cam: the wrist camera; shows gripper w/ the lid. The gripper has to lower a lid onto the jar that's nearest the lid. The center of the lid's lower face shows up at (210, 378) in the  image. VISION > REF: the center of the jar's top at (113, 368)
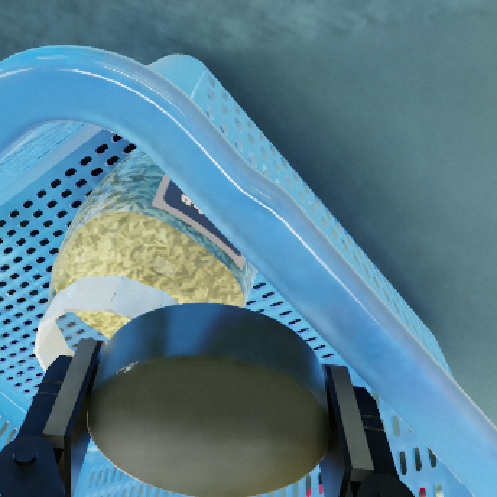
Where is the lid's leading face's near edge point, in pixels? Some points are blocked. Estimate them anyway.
(240, 304)

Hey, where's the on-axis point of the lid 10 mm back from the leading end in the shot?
(208, 410)

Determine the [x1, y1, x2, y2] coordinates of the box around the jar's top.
[34, 308, 196, 420]

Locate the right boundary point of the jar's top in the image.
(195, 396)

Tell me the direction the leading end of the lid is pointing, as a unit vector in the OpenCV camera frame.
[0.08, -0.54, 0.84]

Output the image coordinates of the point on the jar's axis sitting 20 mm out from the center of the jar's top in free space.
(91, 422)

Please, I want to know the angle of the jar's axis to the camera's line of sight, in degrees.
56.6

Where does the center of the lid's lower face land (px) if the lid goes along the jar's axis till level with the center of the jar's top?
(217, 347)

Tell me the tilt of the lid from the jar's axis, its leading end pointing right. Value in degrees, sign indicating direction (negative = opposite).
-7.5

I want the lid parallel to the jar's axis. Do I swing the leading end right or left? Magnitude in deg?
7.5° right

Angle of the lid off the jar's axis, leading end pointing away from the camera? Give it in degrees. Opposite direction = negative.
1.9

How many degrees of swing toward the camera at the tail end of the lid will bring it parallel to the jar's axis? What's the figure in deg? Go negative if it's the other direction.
-1.9

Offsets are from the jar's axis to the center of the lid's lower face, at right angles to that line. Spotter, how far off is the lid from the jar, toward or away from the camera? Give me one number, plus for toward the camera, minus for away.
+27.2 mm

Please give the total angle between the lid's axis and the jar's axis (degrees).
7.7
